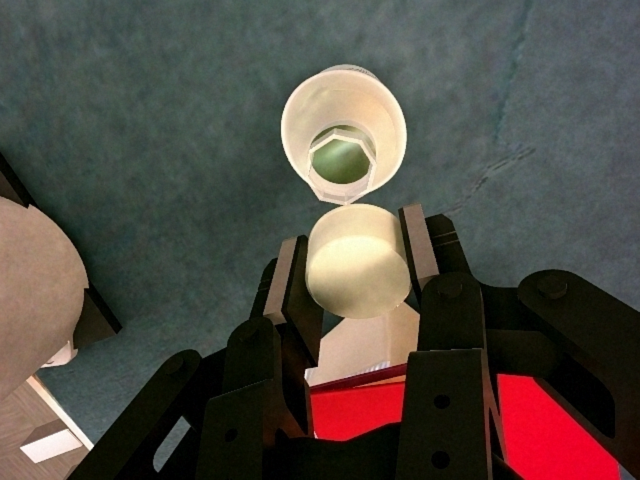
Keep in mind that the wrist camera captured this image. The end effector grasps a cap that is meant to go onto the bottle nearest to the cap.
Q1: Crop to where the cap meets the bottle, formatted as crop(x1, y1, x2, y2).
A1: crop(250, 80, 490, 320)
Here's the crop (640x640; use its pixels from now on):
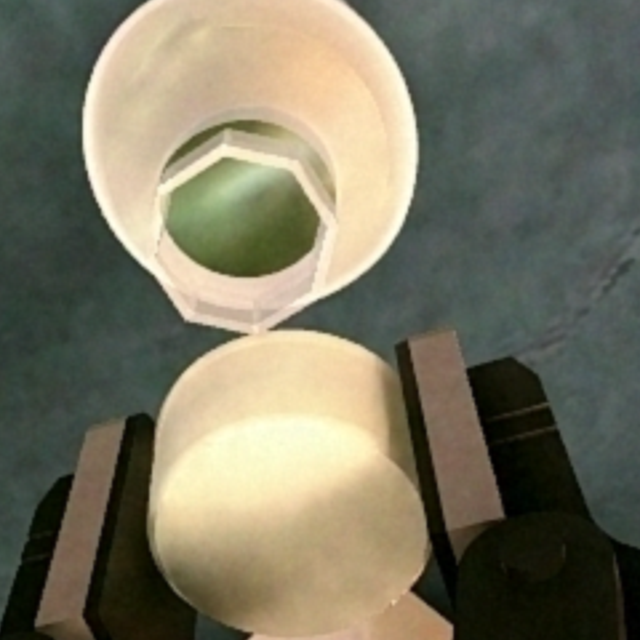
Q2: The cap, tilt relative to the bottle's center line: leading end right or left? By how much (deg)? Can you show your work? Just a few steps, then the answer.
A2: Leading end at [288, 447]
10 mm back along its center line: [289, 498]
If it were straight, that would be at [289, 484]
The difference has a component of 0.7 px right
At about 9.08 px/mm, that's 0.7 / 9.08 = 0.1 mm
Its rear end leans asin(0.1 / 10) = 1° that way, so its leading end points left
Answer: Left, 1°
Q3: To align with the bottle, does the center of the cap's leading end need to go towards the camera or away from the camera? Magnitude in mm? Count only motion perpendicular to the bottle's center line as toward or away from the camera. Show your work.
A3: Leading end at [288, 447], bottle at [240, 243]
Gap along the axis ≈ 26.6 mm
Pushed straight on, it lands at [286, 368]
Its miss has a component of 123.9 px away from the camera
Scale that way ≈ 7.04 px/mm
Offset = 123.9 / 7.04 = 17.6 mm
Answer: Towards, 17.6 mm
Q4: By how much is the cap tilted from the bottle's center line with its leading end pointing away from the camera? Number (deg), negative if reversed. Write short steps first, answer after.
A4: If it were straight, the cap would be seen about 24° from end-on
It's seen about 35° from end-on
Its rear end leans 35 - 24 = 11° away from the camera, so its leading end points towards the camera
Answer: -11
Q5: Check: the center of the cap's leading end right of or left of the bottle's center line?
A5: Right
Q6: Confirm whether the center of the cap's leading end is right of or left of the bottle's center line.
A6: Right
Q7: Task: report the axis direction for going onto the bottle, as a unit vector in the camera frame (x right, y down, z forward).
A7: [0.07, -0.40, 0.92]
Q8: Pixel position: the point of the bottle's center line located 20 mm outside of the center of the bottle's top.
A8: [235, 286]
